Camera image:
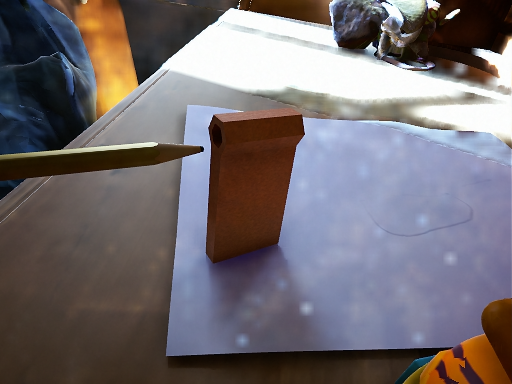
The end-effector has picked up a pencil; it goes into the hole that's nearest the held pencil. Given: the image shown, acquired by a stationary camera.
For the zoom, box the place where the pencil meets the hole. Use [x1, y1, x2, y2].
[130, 80, 260, 210]
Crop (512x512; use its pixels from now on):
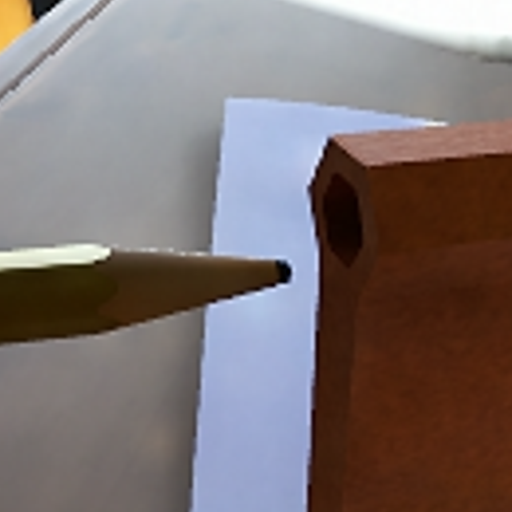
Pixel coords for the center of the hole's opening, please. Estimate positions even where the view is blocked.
(342, 220)
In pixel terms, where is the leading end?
(292, 271)
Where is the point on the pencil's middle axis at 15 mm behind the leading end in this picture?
(120, 287)
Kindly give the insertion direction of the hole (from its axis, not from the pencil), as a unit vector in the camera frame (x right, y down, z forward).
[0.86, -0.18, 0.49]
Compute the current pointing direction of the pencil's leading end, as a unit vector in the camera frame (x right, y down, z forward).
[0.93, -0.13, 0.34]
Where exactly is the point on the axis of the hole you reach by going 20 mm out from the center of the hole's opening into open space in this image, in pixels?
(122, 245)
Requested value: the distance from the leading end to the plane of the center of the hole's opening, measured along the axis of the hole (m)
0.0050
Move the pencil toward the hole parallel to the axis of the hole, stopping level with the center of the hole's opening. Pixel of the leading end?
(343, 264)
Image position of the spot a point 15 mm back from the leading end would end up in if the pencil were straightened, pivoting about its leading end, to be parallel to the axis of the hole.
(126, 293)
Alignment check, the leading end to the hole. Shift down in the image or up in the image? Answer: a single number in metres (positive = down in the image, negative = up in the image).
-0.0039
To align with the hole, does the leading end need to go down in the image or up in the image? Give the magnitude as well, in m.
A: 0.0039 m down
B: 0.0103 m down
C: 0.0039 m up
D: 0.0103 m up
C
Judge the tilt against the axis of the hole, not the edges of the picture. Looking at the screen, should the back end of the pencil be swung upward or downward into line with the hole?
downward
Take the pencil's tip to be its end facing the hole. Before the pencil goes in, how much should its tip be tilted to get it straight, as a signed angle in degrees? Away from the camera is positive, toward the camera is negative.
+10°
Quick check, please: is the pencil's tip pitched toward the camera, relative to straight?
Yes
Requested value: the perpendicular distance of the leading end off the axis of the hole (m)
0.0040
